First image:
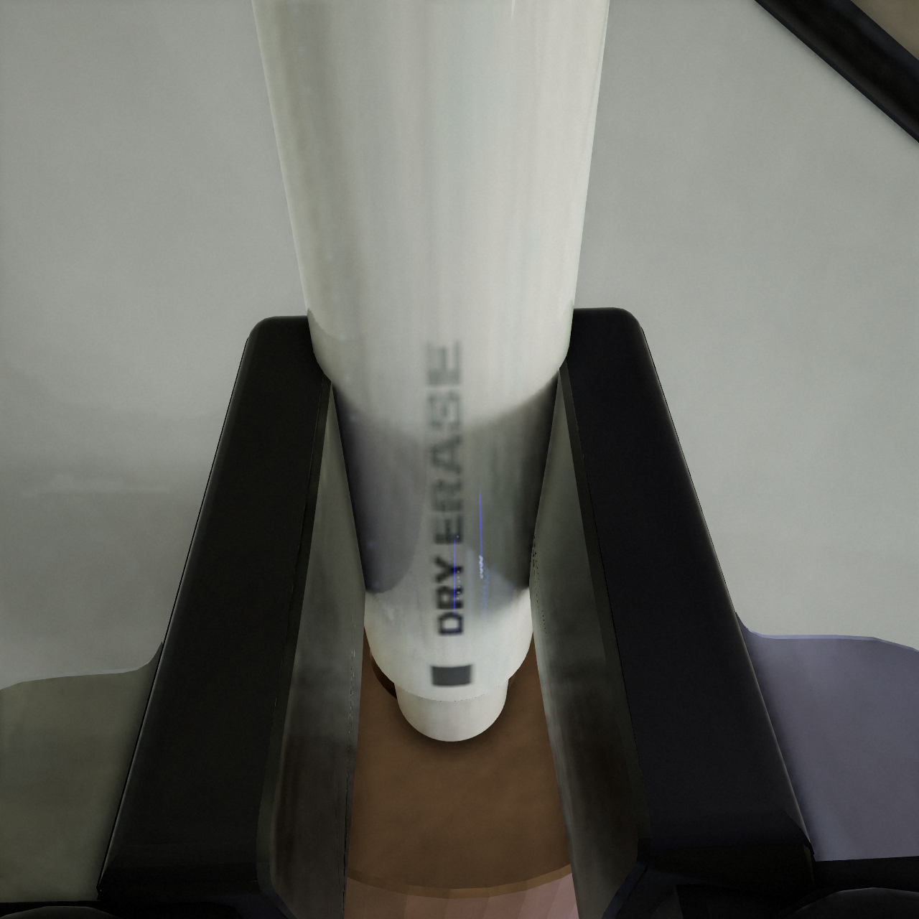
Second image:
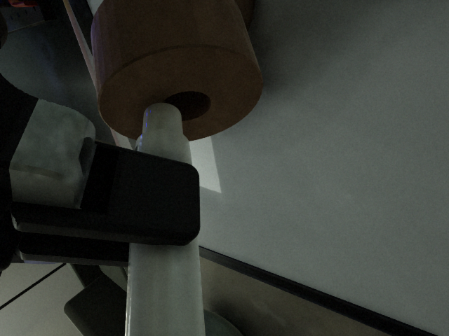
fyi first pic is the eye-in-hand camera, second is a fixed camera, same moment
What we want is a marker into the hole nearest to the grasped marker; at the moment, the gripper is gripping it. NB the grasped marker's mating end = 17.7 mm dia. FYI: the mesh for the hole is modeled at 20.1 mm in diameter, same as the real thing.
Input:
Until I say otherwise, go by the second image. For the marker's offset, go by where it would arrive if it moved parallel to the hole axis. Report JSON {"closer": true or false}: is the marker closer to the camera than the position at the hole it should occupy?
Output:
{"closer": true}
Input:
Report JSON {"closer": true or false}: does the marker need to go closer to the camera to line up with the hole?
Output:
{"closer": false}
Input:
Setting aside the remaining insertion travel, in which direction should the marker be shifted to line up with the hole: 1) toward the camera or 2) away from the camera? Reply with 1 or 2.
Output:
2
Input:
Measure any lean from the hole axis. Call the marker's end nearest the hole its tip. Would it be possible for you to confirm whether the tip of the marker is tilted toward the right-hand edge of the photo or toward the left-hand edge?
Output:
It is tilted toward the right-hand edge.
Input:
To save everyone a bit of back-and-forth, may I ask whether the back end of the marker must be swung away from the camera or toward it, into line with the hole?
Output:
Away
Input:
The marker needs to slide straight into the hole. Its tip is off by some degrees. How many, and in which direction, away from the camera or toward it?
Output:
13 degrees, away from the camera.
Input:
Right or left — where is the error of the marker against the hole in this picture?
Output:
Left
